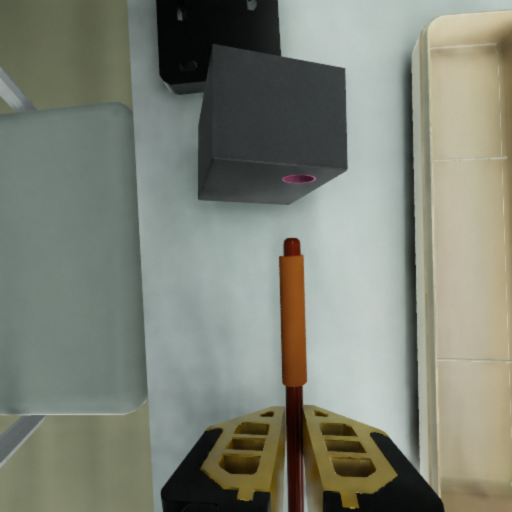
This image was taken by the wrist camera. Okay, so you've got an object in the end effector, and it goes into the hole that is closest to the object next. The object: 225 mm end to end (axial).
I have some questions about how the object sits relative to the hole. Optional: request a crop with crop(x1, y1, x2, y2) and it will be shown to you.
crop(190, 140, 400, 350)
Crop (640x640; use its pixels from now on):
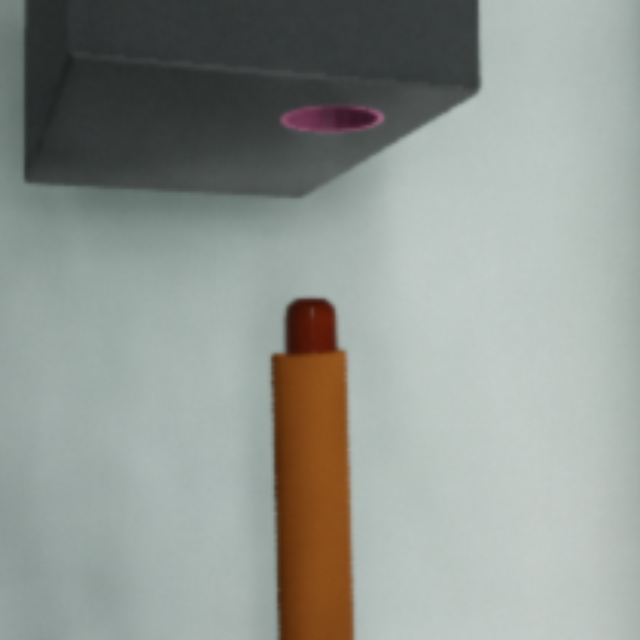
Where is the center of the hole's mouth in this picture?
(331, 119)
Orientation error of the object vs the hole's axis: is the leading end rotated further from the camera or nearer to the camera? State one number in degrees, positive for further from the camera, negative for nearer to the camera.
-3
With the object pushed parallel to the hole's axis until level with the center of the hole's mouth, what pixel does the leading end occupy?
(307, 128)
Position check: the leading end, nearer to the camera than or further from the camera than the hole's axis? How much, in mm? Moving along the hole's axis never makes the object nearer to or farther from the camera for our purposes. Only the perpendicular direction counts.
3.6 mm further
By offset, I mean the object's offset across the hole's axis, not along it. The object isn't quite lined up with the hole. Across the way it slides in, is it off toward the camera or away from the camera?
away
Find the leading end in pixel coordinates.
(309, 297)
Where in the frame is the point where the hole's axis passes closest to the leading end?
(334, 294)
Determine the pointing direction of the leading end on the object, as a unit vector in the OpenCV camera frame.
[-0.02, -1.00, 0.00]
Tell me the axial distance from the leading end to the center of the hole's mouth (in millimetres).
23.4
